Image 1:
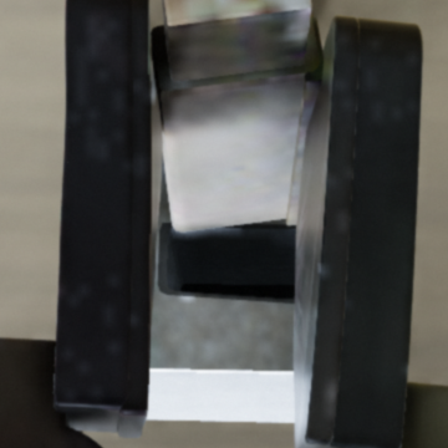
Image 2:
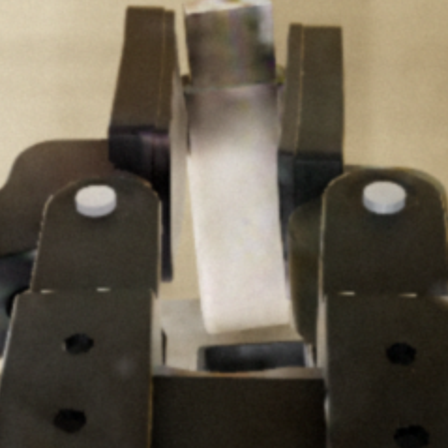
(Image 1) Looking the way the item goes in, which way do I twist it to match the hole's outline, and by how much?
Clockwise, 9.1°
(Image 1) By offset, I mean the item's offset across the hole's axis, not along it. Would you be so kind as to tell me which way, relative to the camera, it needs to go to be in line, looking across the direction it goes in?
Toward the camera
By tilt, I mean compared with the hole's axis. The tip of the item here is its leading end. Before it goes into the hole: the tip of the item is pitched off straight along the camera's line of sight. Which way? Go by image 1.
Toward the lens
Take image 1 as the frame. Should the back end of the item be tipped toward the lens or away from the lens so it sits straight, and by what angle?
Toward the lens, 1.8°
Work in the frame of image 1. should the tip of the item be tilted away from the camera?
yes
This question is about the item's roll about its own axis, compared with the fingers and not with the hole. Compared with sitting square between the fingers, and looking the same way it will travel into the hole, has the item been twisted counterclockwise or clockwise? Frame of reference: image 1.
counterclockwise
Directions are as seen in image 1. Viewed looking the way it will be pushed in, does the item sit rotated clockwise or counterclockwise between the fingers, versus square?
counterclockwise
